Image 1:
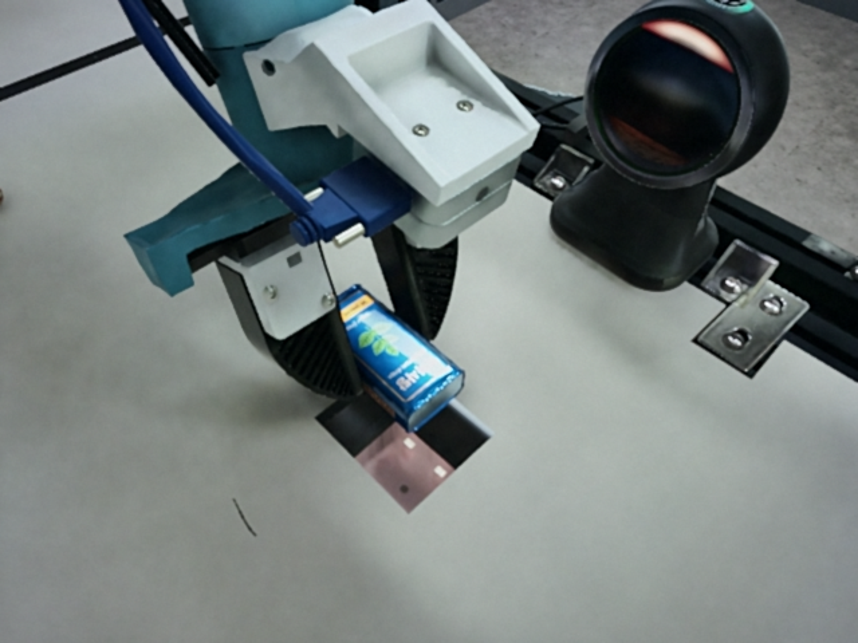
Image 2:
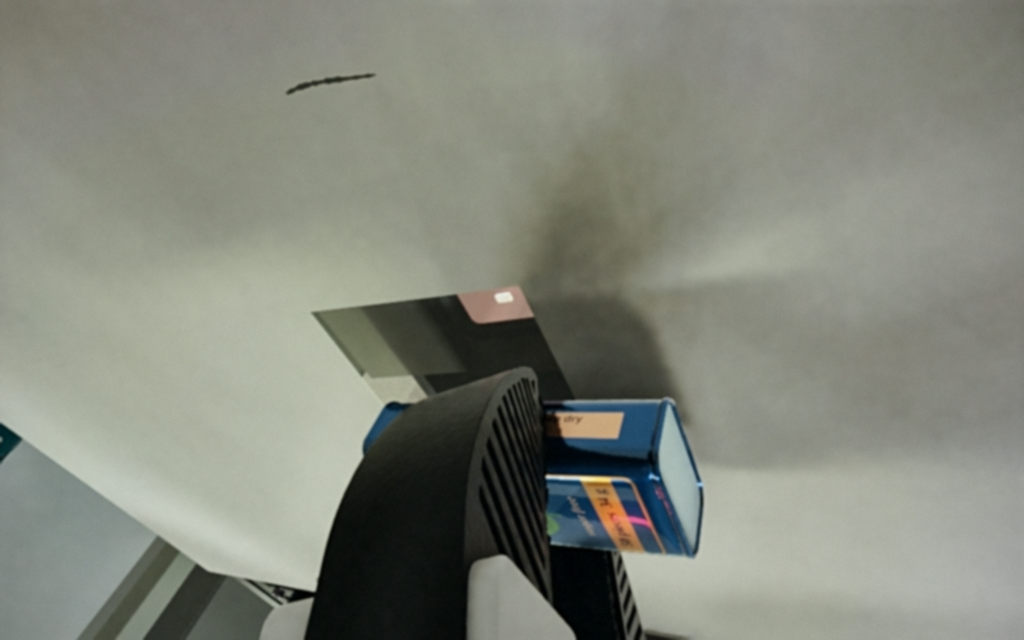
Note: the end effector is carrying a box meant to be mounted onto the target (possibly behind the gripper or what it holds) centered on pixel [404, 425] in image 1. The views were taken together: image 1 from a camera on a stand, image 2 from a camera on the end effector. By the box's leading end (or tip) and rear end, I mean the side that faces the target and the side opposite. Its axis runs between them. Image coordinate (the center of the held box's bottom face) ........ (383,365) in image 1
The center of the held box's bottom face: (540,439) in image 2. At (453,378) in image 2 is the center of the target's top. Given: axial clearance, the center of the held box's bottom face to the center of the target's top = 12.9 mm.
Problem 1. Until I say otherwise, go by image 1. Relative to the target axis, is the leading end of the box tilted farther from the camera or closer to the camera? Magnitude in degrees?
farther, 0.4°
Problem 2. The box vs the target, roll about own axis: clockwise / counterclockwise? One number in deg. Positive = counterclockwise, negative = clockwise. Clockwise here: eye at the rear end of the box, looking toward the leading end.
-0.4
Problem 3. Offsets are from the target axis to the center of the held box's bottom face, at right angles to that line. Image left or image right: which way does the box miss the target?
Image left
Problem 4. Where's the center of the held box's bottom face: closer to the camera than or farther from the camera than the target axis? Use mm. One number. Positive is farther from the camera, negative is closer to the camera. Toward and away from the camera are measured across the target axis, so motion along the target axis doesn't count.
28.6
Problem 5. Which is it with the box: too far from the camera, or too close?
Too far from the camera, 28.6 mm.
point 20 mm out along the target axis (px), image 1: (404,405)
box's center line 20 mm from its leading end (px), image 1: (382,342)
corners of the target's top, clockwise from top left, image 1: (312,418), (400,351), (496,433), (408,515)
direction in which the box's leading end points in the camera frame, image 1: [-0.03, 0.62, 0.78]
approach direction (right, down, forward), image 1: [-0.03, 0.63, 0.78]
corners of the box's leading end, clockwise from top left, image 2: (393,396), (671,392), (704,487), (449,471)
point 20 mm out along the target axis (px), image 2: (425,432)
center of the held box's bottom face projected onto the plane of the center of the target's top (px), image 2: (552,402)
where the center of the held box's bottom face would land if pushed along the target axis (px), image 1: (383,379)
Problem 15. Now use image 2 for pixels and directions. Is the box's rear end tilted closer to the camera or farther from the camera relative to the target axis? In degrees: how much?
0.0°
